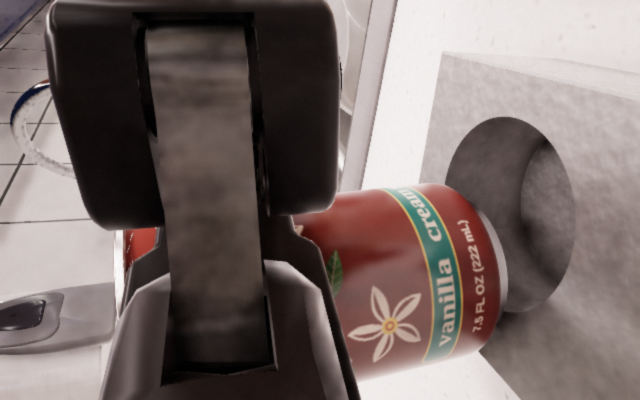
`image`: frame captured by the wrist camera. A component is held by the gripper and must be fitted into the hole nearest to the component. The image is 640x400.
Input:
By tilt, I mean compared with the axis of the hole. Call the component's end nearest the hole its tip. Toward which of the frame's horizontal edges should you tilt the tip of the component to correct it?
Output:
Toward the bottom edge
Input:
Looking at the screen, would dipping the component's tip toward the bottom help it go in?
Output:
Yes
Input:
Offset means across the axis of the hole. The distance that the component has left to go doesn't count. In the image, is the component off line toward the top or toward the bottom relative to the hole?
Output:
Toward the bottom
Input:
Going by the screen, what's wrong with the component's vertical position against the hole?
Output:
It's low
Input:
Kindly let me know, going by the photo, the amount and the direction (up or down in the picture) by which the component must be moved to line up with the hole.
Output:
Up, 15 mm
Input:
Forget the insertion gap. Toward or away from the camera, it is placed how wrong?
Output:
Too far away from the camera
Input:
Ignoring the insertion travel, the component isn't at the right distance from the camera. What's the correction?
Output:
Bring it closer to the camera.
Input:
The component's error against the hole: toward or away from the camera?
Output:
Away
